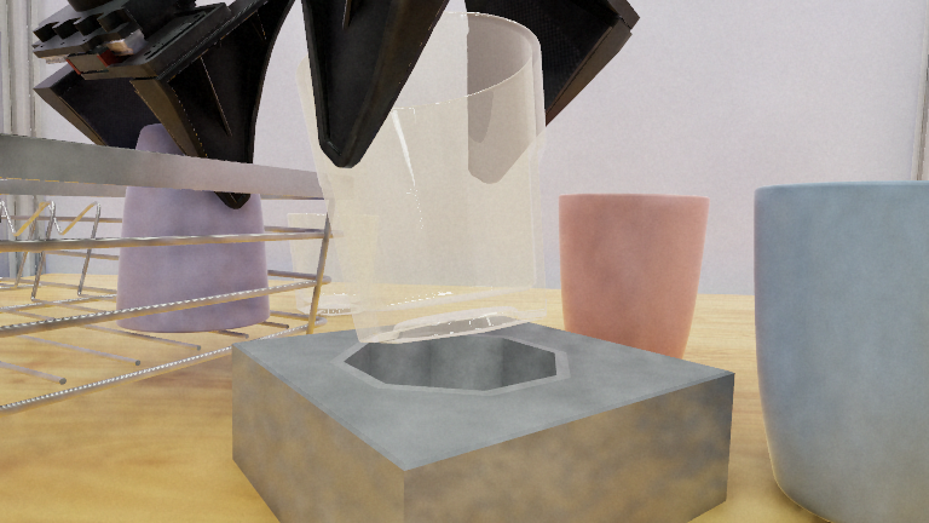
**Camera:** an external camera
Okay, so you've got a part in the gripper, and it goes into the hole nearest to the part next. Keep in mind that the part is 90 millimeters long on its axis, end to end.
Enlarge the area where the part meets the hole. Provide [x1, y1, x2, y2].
[170, 0, 670, 500]
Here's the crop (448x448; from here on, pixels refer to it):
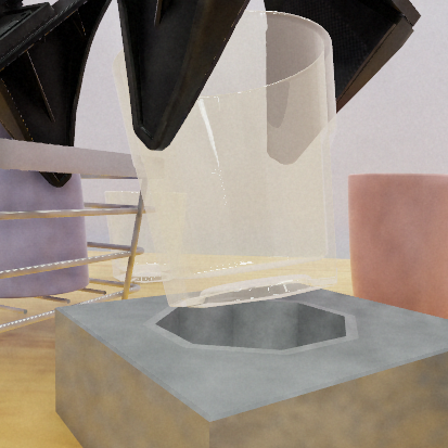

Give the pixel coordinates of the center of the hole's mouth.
[254, 319]

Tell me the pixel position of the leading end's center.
[256, 292]

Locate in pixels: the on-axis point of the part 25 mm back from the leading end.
[247, 228]

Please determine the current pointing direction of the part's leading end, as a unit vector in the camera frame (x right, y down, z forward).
[0.14, 0.99, -0.02]

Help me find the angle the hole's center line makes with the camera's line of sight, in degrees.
75 deg

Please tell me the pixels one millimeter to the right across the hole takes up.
2.6

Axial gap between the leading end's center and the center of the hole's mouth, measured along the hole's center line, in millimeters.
10.8 mm

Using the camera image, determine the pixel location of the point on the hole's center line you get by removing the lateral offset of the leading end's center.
[255, 292]

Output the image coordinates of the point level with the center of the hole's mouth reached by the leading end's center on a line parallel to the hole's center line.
[255, 319]

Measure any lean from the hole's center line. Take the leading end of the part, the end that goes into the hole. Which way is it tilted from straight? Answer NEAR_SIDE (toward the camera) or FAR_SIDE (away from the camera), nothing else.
NEAR_SIDE

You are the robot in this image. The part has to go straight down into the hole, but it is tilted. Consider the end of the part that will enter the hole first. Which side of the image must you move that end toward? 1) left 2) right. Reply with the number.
1

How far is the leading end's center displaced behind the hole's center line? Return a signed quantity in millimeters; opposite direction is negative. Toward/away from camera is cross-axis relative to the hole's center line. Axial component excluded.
0.0
